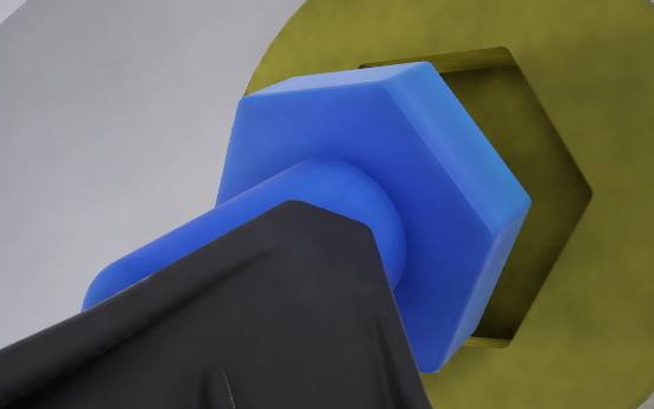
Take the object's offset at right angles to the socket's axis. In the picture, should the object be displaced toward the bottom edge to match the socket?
No

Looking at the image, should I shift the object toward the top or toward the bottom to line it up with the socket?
Shift it toward the top of the image.

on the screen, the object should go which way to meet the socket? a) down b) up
b

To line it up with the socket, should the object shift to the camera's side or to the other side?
the camera's side

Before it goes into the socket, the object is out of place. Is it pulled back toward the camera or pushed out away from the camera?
Pushed out

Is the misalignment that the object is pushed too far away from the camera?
Yes

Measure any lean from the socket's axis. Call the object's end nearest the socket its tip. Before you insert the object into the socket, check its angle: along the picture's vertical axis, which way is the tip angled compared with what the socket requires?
Up

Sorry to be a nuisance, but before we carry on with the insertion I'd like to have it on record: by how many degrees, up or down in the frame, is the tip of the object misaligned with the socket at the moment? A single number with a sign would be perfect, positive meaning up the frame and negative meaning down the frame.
+22°

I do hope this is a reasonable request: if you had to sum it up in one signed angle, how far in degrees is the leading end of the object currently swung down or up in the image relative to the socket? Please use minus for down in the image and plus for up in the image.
+22°
